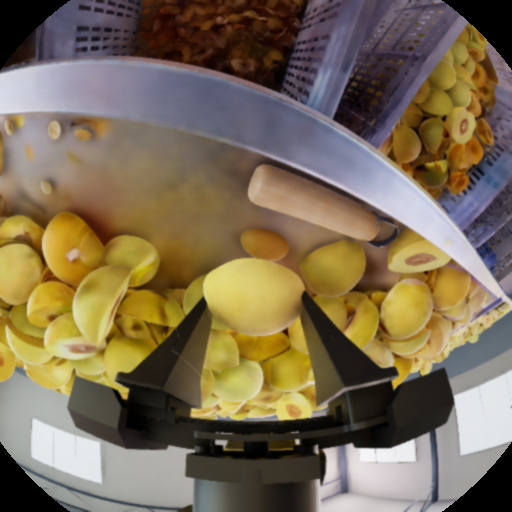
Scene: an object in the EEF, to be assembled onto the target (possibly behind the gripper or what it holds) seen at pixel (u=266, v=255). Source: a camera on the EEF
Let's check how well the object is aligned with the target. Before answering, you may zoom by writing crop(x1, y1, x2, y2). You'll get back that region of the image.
crop(170, 210, 320, 360)
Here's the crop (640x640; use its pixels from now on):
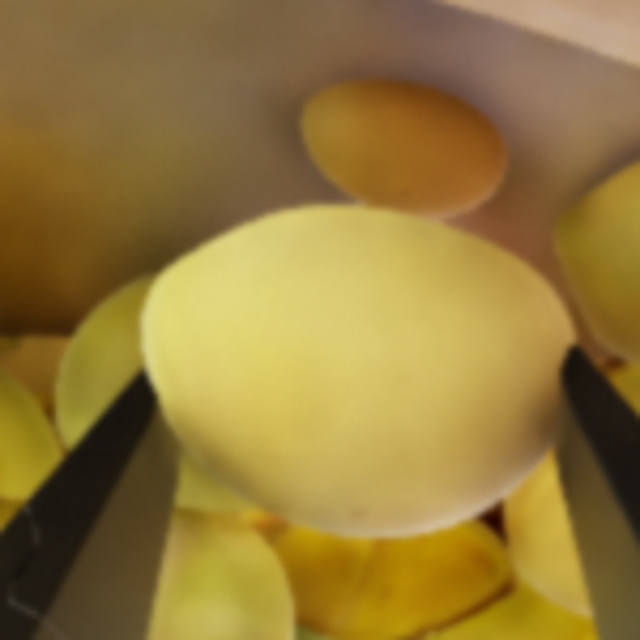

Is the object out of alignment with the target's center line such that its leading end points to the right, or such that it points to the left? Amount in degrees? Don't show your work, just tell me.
0°
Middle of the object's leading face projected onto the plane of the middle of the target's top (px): x=356, y=199
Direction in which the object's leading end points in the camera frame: [-0.03, -0.69, 0.73]

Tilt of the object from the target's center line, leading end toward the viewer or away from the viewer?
Away

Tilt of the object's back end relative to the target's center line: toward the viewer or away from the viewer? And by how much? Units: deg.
Toward, 8°
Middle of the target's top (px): x=409, y=195
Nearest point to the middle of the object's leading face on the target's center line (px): x=423, y=346
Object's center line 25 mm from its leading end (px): x=369, y=490
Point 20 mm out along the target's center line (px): x=418, y=290

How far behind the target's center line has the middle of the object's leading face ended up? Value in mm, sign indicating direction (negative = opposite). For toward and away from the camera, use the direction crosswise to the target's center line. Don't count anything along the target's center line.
+0.1
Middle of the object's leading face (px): x=364, y=351
